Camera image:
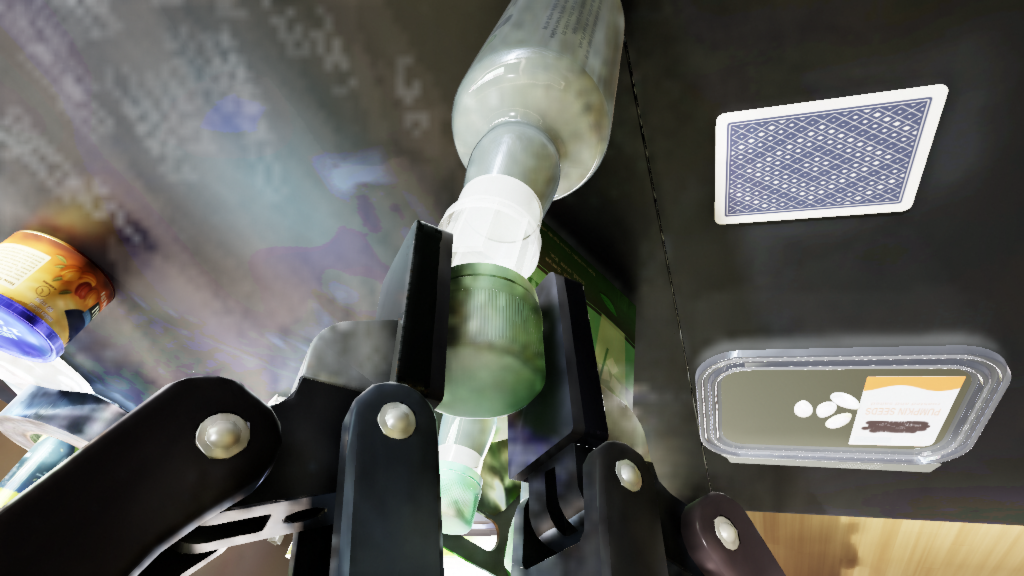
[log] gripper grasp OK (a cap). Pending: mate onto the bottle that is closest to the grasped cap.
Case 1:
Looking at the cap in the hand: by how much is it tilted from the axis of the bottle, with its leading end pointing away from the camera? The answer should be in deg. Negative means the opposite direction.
4
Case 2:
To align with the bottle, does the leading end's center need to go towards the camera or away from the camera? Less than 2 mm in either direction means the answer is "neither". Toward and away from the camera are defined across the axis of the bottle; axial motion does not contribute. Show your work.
Leading end at (479, 305), bottle at (475, 280)
Gap along the axis ≈ 5.1 mm
Pushed straight on, it lands at (484, 288)
Its miss has a component of 4.1 px away from the camera
Scale that way ≈ 3.15 px/mm
Offset = 4.1 / 3.15 = 1.3 mm
Answer: neither
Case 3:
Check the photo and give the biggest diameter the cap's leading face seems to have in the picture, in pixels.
119 px
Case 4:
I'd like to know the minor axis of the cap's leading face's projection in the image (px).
81 px
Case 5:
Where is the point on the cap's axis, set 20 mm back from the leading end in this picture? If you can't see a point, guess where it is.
(477, 385)
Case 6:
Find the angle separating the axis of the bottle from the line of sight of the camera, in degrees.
47 deg
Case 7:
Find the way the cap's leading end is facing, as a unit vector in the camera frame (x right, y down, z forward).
[-0.03, -0.71, 0.70]
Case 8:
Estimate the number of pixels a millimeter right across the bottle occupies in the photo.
4.7
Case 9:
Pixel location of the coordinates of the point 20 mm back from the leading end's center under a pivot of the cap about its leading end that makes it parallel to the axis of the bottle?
(452, 384)
